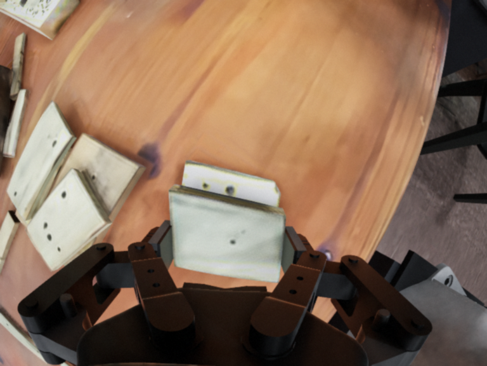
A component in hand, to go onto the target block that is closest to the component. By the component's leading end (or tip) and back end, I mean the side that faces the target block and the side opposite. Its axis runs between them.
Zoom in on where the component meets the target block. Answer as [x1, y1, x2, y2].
[140, 130, 350, 340]
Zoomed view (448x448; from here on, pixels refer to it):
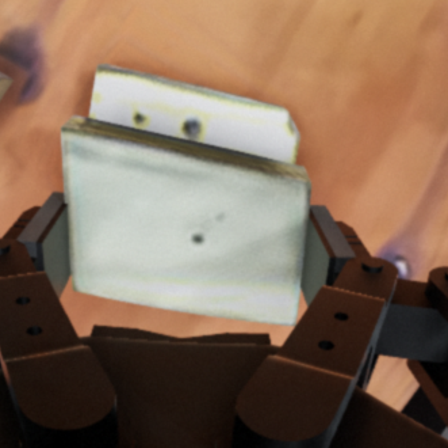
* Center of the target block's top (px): (190, 148)
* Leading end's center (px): (186, 217)
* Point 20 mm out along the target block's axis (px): (188, 155)
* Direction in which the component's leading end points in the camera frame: [-0.04, -0.15, 0.99]
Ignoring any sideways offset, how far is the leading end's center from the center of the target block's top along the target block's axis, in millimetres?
Hard to tell from nearly end-on: roughly 0 to 9 mm. A side view would help.
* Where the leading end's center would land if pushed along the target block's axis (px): (187, 211)
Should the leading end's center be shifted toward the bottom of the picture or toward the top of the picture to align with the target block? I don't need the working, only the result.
Up
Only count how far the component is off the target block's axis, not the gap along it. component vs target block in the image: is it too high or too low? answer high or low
low
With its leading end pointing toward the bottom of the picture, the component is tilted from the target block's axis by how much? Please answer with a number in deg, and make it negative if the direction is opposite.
-7.1
